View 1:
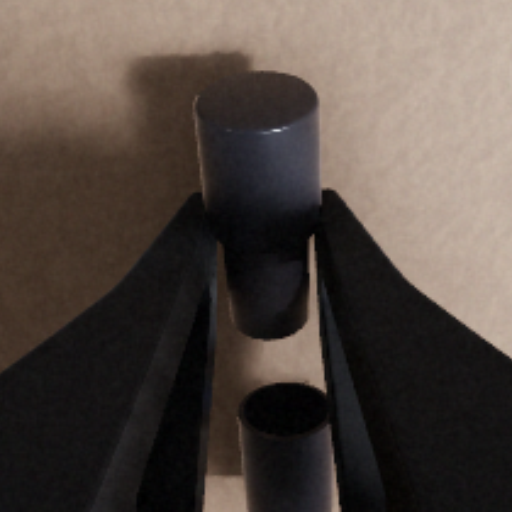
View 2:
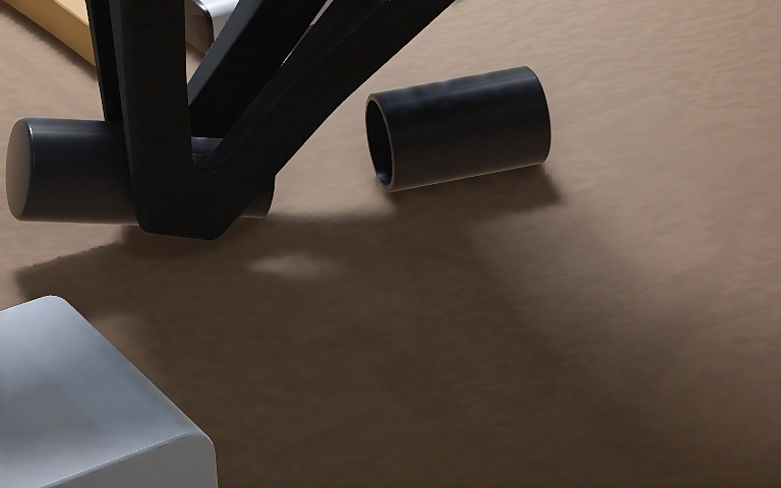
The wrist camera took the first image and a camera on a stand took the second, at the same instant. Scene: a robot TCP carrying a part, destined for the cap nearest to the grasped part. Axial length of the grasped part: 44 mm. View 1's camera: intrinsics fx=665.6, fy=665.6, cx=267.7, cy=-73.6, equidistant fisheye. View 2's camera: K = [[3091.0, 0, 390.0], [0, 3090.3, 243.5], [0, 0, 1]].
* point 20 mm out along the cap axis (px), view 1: (282, 325)

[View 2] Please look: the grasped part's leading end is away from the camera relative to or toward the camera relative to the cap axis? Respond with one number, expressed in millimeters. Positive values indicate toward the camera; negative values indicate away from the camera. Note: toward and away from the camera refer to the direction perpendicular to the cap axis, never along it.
1.0

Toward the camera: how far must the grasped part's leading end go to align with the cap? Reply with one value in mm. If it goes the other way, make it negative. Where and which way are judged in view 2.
-1.0
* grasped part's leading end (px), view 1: (270, 312)
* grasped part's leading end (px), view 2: (262, 179)
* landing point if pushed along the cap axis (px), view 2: (383, 156)

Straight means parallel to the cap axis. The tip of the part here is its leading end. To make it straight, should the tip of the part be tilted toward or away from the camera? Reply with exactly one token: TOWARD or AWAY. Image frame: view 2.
TOWARD

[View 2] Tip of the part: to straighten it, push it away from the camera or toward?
Toward
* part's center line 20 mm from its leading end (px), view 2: (152, 174)
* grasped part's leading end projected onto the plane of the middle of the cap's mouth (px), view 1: (274, 404)
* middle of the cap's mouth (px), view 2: (379, 143)
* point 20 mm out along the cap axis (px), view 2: (269, 163)
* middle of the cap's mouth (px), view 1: (285, 409)
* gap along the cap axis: 21.9 mm
